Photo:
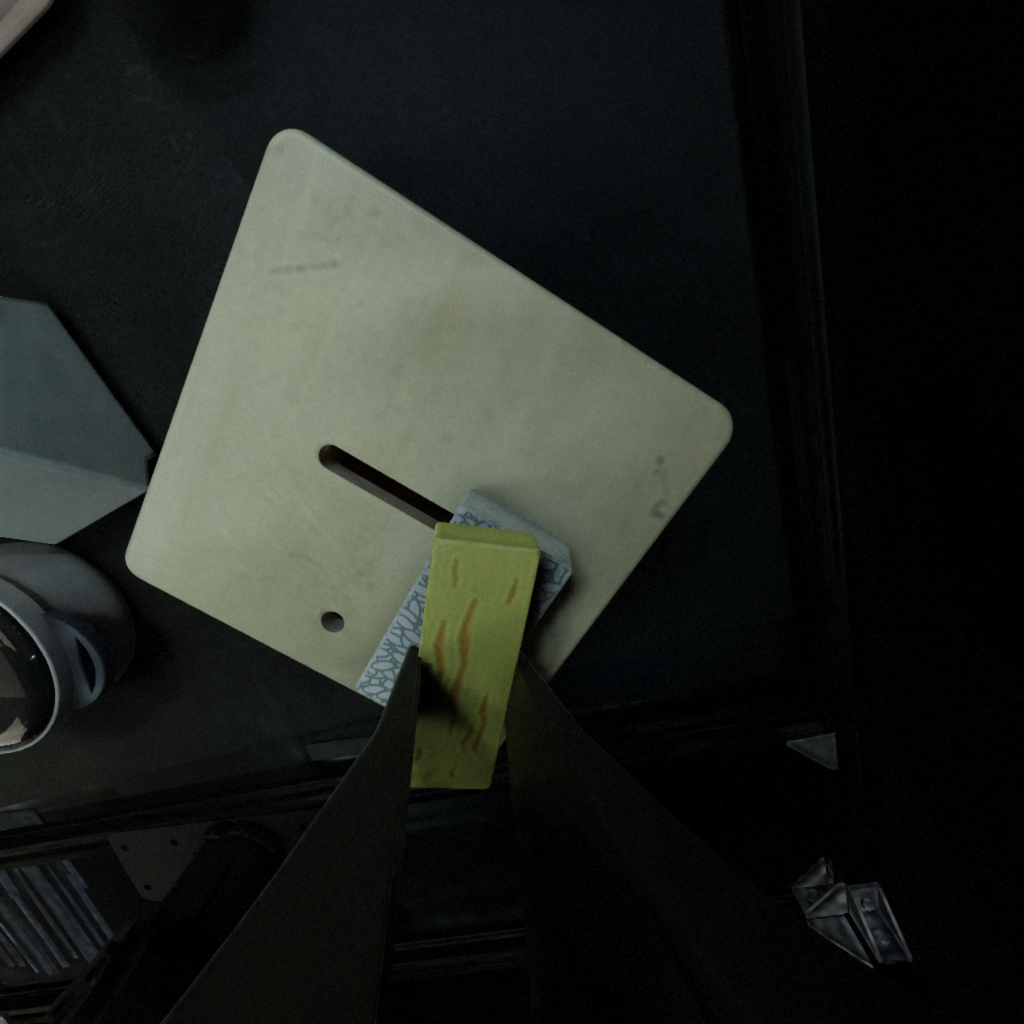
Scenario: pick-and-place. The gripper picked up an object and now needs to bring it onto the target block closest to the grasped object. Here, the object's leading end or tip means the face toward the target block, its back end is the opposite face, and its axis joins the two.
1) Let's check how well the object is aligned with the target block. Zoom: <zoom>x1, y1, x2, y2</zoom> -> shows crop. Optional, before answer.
<zoom>280, 450, 790, 960</zoom>
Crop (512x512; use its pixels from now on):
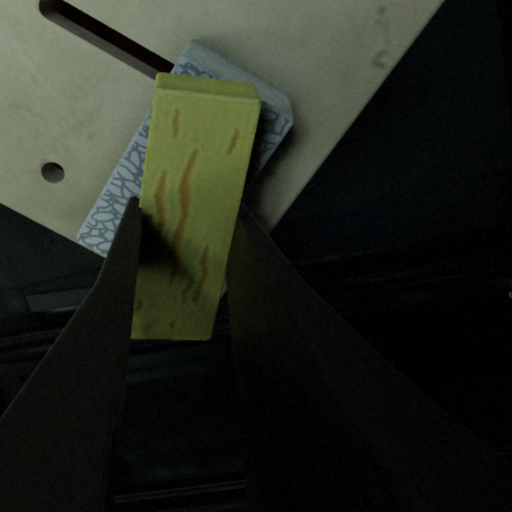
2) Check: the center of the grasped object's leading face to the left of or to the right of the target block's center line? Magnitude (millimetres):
3.5 mm right
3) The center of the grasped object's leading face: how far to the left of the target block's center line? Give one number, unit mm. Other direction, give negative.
-3.5
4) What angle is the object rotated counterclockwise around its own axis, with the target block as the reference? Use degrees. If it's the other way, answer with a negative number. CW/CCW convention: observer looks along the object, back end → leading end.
20
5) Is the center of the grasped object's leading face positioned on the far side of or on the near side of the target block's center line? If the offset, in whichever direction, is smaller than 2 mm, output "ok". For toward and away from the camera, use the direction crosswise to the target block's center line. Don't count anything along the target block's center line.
ok
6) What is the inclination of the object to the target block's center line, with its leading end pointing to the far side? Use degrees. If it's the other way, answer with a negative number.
-1
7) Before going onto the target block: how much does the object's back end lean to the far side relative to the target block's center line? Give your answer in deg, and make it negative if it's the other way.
1
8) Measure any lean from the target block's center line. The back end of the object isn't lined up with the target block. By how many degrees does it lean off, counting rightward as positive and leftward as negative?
+10°
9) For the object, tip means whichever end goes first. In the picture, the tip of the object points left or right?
left
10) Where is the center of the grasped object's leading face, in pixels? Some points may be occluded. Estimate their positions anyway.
(185, 203)
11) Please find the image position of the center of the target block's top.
(177, 186)
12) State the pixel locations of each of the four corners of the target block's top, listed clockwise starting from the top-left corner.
(181, 58), (293, 122), (174, 294), (74, 243)
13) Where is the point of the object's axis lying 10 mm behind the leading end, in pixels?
(186, 228)
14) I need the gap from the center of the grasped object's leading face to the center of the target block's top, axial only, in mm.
6.8
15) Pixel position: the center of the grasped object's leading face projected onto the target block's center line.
(173, 199)
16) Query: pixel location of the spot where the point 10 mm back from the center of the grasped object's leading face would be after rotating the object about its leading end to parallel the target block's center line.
(179, 226)
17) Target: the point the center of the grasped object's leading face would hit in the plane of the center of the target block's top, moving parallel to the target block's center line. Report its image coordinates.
(189, 189)
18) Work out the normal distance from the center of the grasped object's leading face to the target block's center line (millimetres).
3.5
